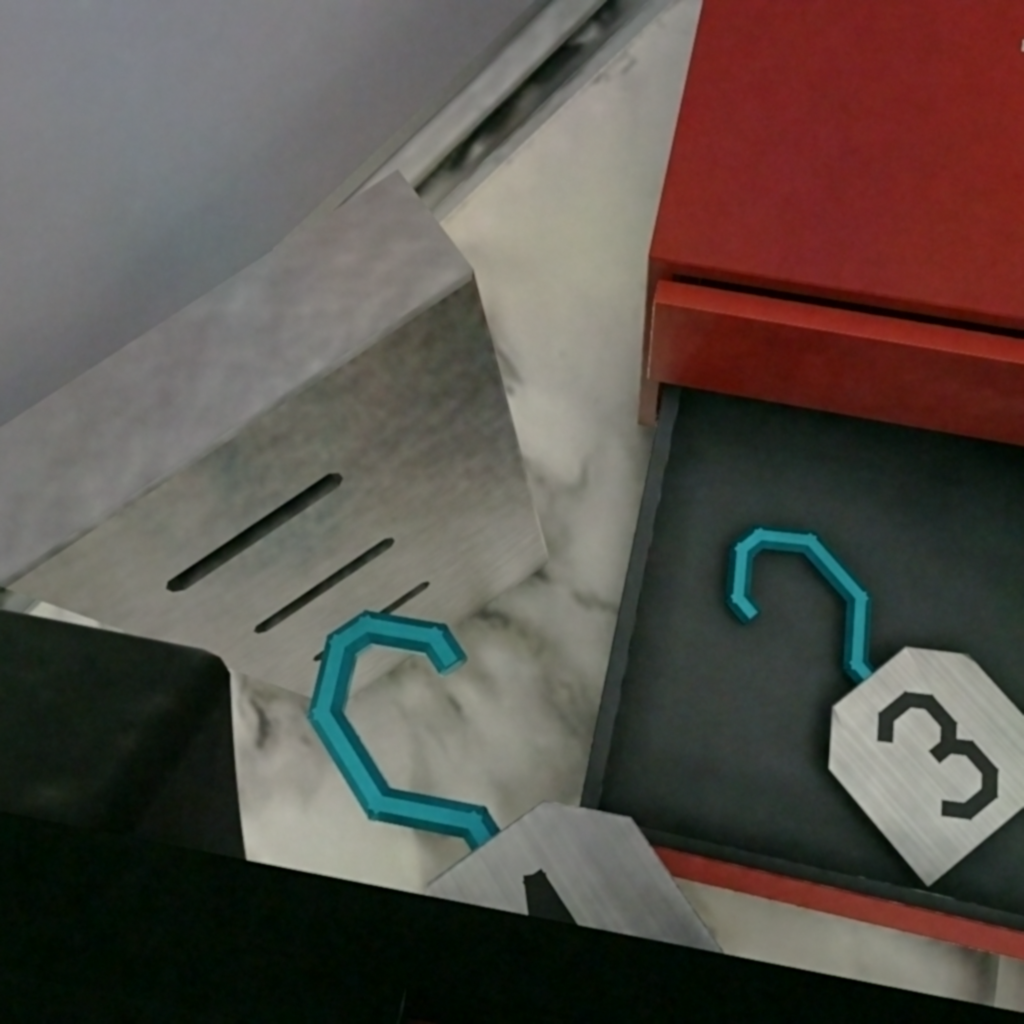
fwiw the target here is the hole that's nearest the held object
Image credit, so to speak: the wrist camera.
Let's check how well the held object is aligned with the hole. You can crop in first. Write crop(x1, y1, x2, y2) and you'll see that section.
crop(120, 480, 640, 1000)
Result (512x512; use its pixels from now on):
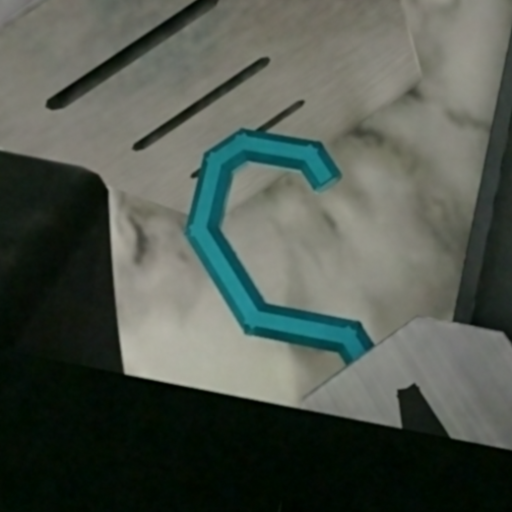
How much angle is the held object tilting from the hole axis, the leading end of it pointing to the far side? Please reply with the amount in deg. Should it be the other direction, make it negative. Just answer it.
3
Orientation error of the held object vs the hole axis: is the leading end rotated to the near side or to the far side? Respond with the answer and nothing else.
far side
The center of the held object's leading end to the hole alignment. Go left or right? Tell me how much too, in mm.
right, 0.3 mm
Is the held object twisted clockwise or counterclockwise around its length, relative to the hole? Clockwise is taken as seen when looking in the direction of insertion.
clockwise
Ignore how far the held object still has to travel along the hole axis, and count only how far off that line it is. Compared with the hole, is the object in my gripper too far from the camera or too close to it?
It's too close to the camera.
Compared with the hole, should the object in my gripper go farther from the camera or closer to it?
It should go farther from the camera.
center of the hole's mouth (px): [201, 104]
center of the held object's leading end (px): [223, 141]
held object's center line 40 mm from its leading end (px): [381, 387]
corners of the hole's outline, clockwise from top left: [127, 147], [265, 53], [272, 62], [139, 153]
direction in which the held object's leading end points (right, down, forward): [-0.56, -0.77, 0.30]
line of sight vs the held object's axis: 72°
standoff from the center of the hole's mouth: 6.9 mm
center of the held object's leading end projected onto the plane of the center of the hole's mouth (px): [198, 102]
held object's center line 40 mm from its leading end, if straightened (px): [382, 387]
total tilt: 3°
